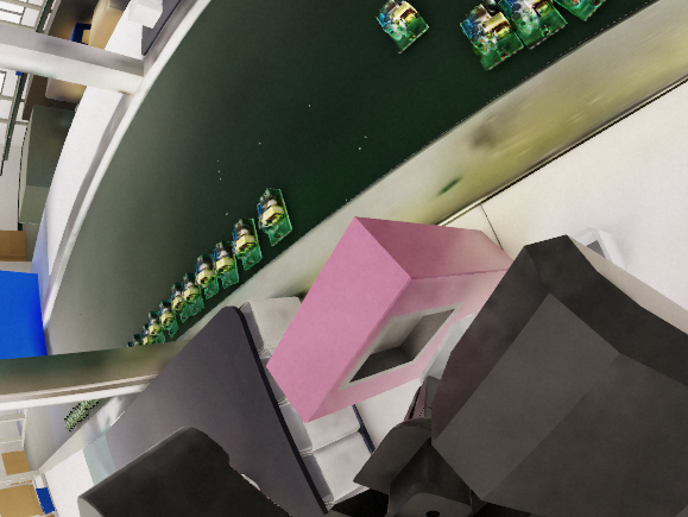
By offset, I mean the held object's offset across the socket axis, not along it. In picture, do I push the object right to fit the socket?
No
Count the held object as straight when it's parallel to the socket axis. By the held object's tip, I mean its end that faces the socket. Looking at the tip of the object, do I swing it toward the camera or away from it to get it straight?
Toward
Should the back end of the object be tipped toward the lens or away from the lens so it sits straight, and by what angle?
Away from the lens, 2°
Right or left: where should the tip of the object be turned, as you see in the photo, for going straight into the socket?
right
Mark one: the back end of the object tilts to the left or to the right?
right
